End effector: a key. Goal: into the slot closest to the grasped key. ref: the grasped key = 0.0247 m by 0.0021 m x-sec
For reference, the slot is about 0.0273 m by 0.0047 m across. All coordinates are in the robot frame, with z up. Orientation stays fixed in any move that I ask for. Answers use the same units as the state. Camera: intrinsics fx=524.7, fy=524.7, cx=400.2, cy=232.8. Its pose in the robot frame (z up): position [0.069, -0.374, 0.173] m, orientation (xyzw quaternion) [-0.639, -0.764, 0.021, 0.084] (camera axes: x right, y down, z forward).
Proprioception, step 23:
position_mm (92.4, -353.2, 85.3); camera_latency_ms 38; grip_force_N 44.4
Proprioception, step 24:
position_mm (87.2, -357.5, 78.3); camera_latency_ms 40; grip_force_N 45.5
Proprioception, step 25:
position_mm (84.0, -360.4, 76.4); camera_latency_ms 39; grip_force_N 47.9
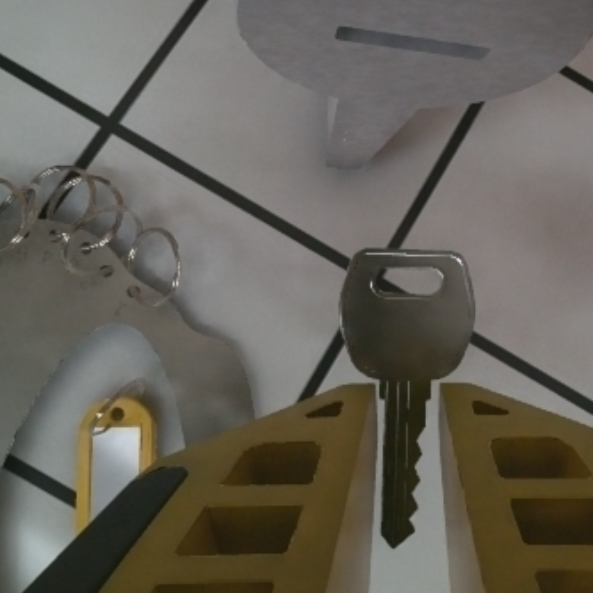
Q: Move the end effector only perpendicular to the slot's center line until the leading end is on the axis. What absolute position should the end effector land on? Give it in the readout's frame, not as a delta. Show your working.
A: Now at (84.0, -360.4, 76.4)
Move by (0.1, -0.8, 8.9)
x: 84.0 + 0.1 = 84.1
y: -360.4 - 0.8 = -361.2
z: 76.4 + 8.9 = 85.3
Answer: (84.1, -361.2, 85.3)

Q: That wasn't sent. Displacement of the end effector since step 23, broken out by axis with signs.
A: (-8.4, -7.2, -8.9)

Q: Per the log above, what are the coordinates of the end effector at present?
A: (84.0, -360.4, 76.4)
